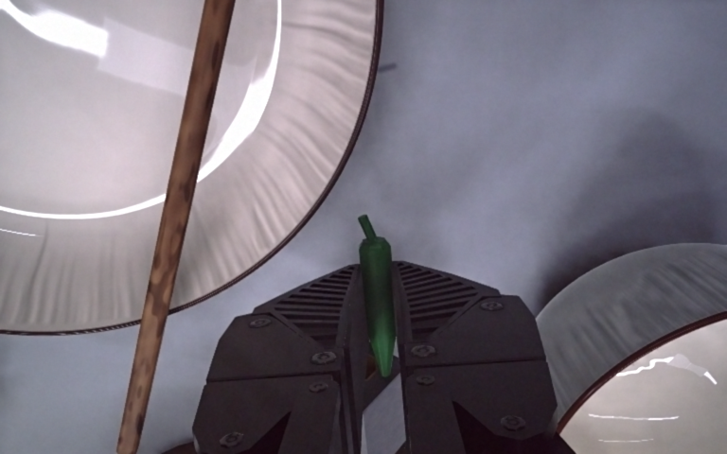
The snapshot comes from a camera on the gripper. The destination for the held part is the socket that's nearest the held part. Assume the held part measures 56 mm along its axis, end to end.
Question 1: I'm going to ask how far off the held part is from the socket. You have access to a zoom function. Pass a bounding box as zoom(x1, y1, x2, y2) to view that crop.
zoom(310, 280, 480, 450)
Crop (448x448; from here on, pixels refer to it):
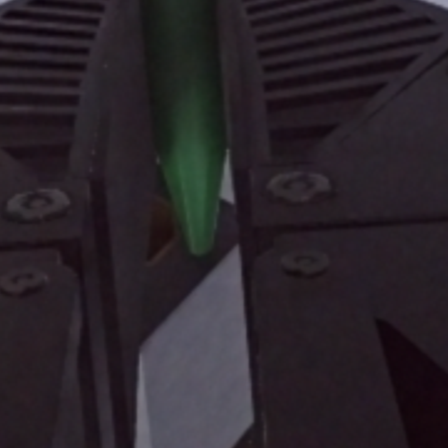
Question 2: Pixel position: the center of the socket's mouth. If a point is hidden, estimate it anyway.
(126, 227)
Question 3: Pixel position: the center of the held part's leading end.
(200, 250)
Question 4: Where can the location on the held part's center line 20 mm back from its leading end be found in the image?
(187, 108)
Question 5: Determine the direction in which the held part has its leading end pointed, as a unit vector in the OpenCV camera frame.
[0.09, 0.96, 0.26]
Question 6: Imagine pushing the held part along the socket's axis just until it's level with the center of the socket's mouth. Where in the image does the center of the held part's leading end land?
(200, 254)
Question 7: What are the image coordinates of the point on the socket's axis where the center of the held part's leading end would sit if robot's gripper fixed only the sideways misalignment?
(126, 223)
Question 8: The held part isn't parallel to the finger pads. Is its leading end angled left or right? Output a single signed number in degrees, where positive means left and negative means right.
0
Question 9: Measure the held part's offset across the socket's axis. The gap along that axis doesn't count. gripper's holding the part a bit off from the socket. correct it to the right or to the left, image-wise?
to the left
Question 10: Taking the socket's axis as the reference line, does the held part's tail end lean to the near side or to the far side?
far side
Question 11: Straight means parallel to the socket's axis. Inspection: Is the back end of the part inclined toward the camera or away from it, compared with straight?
The back end is inclined 15° away from the camera.
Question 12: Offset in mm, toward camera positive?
6.0 mm
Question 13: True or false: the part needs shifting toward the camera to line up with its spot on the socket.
False
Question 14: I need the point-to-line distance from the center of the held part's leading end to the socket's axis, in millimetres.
11.1
